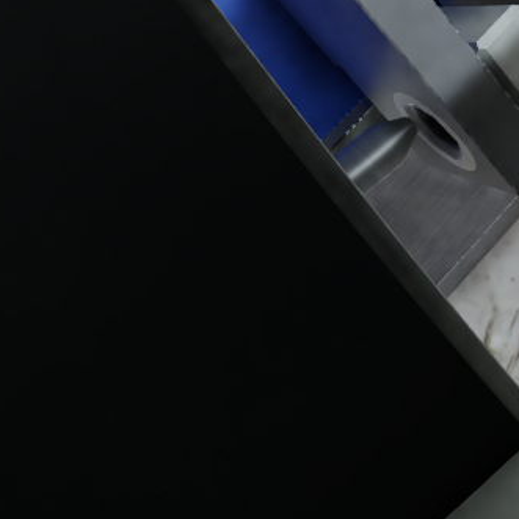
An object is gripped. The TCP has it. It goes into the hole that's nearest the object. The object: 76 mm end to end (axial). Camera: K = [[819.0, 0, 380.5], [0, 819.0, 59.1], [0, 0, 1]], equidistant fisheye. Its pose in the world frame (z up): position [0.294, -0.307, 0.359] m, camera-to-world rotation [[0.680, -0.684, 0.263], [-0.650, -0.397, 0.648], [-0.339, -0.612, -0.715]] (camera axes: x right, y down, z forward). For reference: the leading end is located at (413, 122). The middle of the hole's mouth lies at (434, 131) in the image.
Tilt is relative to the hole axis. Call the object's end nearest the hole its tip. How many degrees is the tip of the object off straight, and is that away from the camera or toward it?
5°, toward the camera

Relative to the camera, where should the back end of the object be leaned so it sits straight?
Toward the camera

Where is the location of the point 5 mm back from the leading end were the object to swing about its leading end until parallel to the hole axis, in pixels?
(389, 148)

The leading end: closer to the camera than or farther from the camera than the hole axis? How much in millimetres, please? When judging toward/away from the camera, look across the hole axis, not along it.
closer, 2.1 mm

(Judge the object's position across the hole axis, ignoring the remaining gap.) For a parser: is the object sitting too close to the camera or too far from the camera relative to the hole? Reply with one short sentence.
It is too close to the camera.

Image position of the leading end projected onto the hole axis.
(426, 140)

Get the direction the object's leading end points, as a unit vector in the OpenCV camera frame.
[0.77, -0.62, 0.17]

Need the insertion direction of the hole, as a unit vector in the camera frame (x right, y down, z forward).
[0.68, -0.68, 0.26]

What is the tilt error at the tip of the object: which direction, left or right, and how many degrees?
Right, 7°

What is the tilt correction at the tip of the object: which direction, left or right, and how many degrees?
Left, 7°

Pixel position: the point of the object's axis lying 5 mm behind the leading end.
(386, 145)

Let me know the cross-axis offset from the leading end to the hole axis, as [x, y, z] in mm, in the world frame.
[0.0, -1.2, -3.5]

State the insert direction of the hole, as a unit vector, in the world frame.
[1.00, 0.00, 0.00]

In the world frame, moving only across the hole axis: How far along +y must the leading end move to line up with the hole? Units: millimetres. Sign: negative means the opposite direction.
-1.2

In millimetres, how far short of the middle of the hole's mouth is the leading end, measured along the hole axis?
1.7 mm

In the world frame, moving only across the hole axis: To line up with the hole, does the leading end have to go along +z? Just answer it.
no

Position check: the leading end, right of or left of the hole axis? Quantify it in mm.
left, 3.1 mm

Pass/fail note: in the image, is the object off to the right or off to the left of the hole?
Off to the left

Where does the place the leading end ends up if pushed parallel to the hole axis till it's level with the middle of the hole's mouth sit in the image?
(421, 114)

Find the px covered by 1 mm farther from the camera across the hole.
1.7
